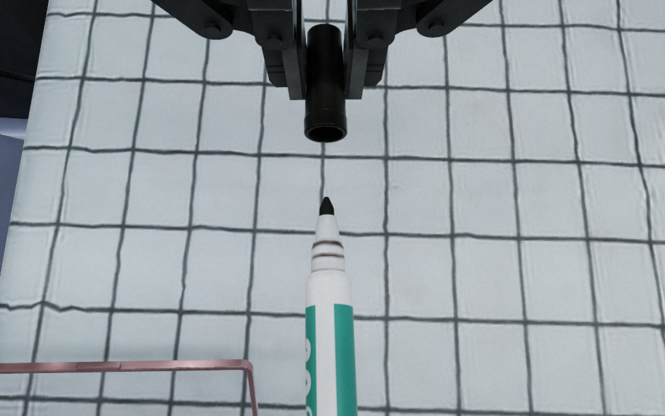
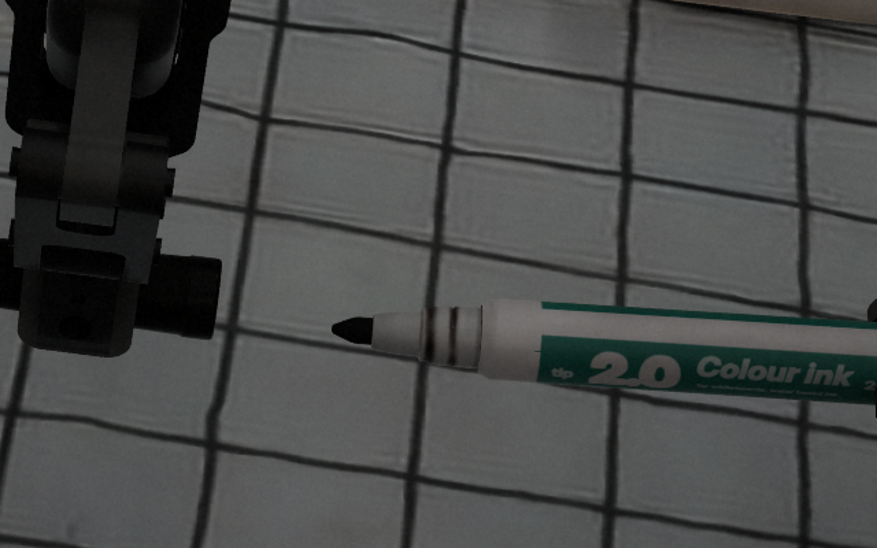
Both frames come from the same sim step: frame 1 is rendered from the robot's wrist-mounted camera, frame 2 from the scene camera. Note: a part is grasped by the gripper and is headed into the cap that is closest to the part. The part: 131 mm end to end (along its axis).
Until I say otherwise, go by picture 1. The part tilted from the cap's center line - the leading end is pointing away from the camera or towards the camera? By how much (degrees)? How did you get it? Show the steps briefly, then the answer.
If it were straight, the part would be seen about 71° from end-on
It's seen about 67° from end-on
Its tail end leans 71 - 67 = 4° towards the camera, so its leading end points away from the camera
=> 4° away
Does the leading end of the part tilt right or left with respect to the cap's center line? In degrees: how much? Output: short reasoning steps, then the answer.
Leading end at x=326, y=197
50 mm back along its center line: x=329, y=336
If it were straight, that would be at x=328, y=337
The difference has a component of 1.6 px right
At about 3.0 px/mm, that's 1.6 / 3.0 = 0.5 mm
Its tail end leans asin(0.5 / 50) = 1° that way, so its leading end points left
=> 1° left
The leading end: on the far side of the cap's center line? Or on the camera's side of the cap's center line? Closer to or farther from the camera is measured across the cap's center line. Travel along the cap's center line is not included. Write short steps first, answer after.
Picture 1: leading end at x=326, y=197, cap at x=325, y=134
Picture 2: leading end at x=331, y=328, cap at x=217, y=299
Let g be the gap along the axis, d the offset away from picture 1's camera, and s the offset to the right in picture 1
s ≈ -0.1 mm
In picture 1 it looks 22.6 mm out along the axis: 0.9 g + 0.43 d = 22.6
In picture 2 it looks 2.9 mm across the axis (down is positive): 0.7 d - 0.72 s = 2.9
Solving: g = 23.2 mm, d = 4.0 mm
=> Far side
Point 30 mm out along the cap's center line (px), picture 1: x=326, y=211
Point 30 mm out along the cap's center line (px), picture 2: x=369, y=318
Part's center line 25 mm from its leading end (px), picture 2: x=458, y=336
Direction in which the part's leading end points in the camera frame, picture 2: [-1.00, -0.07, -0.05]
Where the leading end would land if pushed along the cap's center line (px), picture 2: x=215, y=314
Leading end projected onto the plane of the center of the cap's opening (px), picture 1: x=325, y=139
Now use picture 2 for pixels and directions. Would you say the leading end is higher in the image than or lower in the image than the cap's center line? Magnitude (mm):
2.8 mm lower
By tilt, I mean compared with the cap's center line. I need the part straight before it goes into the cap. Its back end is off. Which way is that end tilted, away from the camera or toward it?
Toward the camera.
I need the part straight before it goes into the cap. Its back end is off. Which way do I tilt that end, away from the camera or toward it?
Away from the camera.
